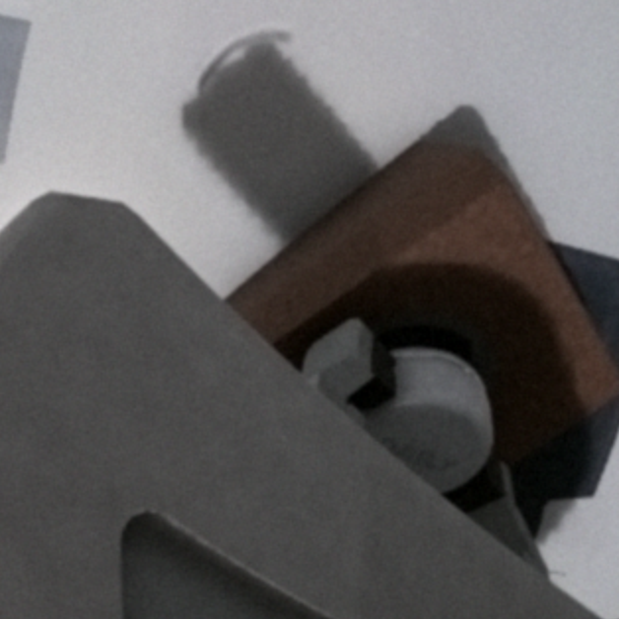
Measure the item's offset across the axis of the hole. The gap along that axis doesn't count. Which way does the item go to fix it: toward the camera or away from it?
Away from the camera, 2.3 mm.
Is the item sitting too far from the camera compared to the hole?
No
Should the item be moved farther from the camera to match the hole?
Yes
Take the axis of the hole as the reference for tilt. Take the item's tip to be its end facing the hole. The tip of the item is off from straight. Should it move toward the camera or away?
toward
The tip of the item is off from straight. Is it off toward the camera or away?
away
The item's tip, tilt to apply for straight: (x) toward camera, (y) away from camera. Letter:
x
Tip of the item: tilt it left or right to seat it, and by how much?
Left by 8°
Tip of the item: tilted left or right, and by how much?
Right by 8°
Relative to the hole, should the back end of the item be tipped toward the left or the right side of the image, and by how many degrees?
Toward the right side, 8 degrees
